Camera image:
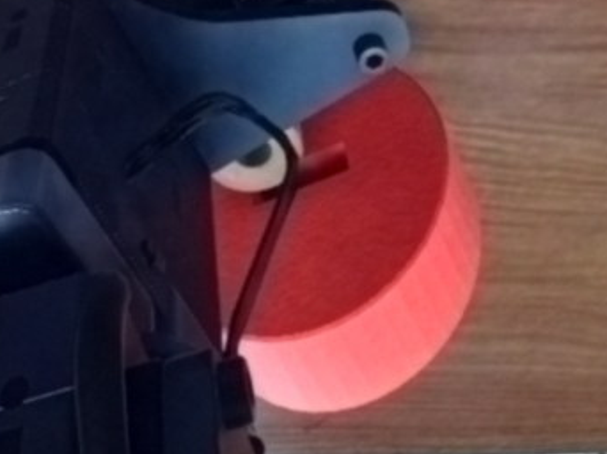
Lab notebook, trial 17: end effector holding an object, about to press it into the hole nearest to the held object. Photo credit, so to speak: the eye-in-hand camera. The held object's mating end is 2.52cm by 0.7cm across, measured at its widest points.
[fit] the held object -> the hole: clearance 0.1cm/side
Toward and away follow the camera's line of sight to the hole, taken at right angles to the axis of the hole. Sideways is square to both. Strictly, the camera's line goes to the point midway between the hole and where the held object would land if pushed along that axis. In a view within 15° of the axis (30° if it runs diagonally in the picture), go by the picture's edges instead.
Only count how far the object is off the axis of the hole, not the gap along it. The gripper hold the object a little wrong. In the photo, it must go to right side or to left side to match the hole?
Right side
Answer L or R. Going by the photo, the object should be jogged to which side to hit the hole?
R
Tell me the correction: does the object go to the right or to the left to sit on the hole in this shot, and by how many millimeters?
To the right, 6 millimeters
